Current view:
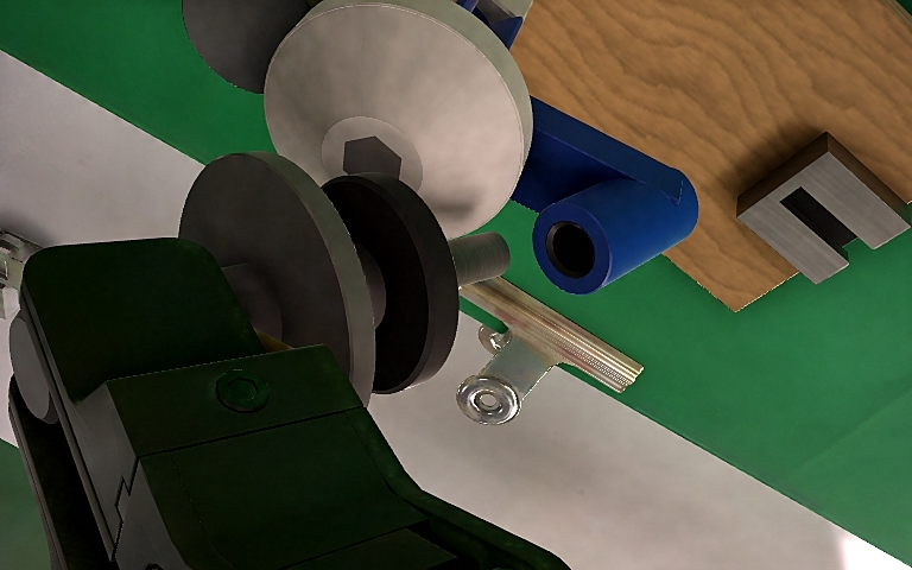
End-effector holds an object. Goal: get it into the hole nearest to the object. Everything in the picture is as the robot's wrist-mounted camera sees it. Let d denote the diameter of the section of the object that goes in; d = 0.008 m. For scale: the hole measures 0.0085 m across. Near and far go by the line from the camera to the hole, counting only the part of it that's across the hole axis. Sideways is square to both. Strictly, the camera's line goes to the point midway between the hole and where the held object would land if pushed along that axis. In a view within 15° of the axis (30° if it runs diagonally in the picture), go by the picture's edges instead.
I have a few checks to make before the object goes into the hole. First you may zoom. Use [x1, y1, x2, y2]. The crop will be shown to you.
[340, 70, 640, 370]
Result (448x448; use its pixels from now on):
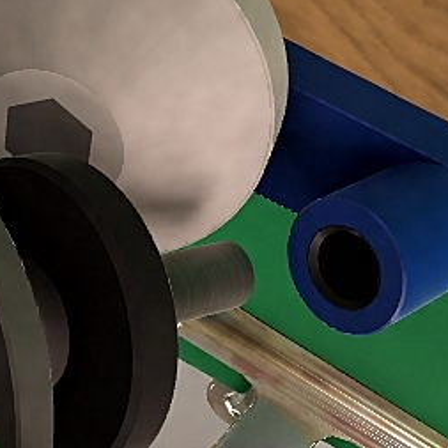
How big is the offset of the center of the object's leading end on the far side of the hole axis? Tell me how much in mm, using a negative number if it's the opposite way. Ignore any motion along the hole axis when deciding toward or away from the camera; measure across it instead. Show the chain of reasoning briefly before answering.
Leading end at [233, 273], hole at [343, 267]
Gap along the axis ≈ 7.6 mm
Pushed straight in, it lands at [273, 252]
Its miss has a component of 55.2 px further from the camera
Scale that way ≈ 6.31 px/mm
Offset = 55.2 / 6.31 = 8.7 mm
Answer: 8.7
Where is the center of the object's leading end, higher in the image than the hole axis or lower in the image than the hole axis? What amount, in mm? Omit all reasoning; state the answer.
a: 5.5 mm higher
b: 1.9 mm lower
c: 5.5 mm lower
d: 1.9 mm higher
a
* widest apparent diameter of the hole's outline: 75 px
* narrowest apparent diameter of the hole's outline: 57 px
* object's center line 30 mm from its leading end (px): [33, 322]
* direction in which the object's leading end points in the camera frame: [0.72, -0.19, 0.67]
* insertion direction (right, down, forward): [0.66, -0.35, 0.67]
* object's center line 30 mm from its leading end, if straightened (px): [50, 367]
